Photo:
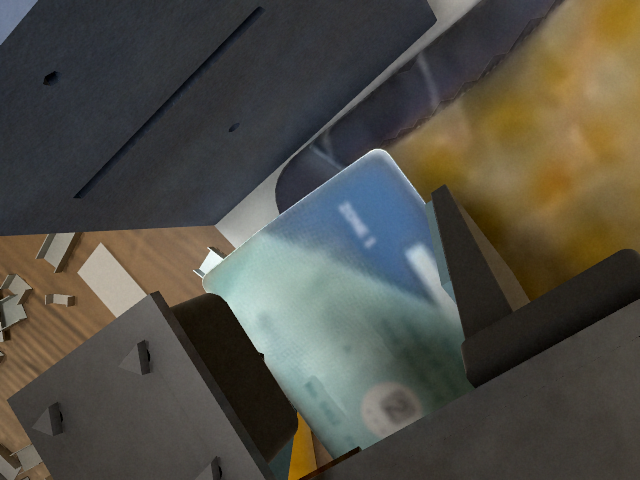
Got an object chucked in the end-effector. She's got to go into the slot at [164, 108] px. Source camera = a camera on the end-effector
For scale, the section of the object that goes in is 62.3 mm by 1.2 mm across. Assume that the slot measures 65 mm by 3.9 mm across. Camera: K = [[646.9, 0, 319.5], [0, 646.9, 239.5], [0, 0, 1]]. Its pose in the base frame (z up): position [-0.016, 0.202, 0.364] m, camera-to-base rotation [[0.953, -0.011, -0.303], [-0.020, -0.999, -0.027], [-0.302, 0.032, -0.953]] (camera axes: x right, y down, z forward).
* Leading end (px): x=281, y=212
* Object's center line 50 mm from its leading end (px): x=396, y=366
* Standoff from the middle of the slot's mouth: 31.8 mm
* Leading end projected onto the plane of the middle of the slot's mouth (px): x=210, y=120
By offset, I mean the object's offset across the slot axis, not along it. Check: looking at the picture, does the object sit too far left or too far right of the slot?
Too far right
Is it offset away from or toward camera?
Away
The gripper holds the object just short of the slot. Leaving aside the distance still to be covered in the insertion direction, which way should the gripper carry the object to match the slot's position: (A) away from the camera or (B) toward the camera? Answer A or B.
B
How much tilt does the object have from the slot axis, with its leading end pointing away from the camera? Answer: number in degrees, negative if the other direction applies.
-12
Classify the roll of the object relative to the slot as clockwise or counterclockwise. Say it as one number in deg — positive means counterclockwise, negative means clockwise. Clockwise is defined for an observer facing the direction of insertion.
1
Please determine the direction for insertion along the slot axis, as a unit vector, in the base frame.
[-0.62, 0.79, 0.00]
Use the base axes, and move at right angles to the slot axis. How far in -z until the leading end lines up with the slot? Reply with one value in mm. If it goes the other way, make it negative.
-22.3
